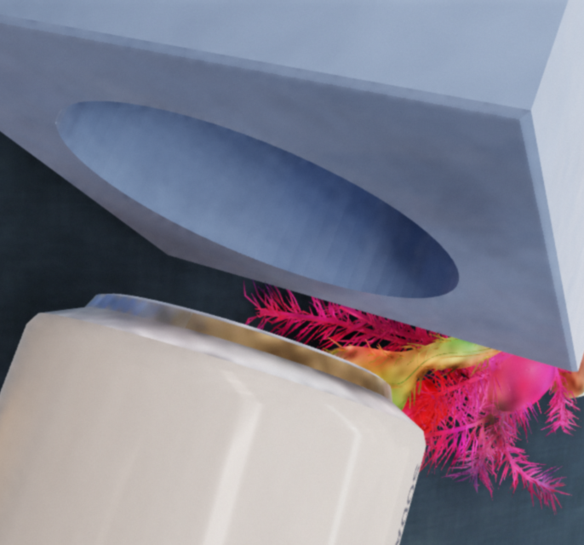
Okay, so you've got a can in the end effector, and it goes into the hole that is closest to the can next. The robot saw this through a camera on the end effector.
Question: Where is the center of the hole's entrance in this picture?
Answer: (259, 214)
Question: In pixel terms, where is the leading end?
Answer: (246, 341)
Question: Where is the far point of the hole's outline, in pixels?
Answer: (246, 255)
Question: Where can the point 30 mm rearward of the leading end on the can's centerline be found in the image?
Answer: (187, 522)
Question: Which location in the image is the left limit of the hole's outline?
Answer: (58, 132)
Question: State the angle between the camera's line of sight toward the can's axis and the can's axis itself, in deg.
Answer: 84.7 degrees
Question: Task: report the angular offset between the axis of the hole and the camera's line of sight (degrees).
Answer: 75.3 degrees
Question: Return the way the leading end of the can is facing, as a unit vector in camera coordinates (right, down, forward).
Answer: [0.28, -0.94, 0.21]
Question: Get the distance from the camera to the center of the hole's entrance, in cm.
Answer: 14.7 cm
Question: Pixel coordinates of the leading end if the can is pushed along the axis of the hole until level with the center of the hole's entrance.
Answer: (292, 226)
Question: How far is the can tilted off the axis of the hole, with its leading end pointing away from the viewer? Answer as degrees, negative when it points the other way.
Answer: -1.1
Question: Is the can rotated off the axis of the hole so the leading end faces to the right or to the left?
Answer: Left
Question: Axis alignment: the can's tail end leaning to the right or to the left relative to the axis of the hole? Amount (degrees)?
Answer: Right, 3.9 degrees
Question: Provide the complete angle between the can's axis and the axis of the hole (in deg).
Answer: 4.0 degrees
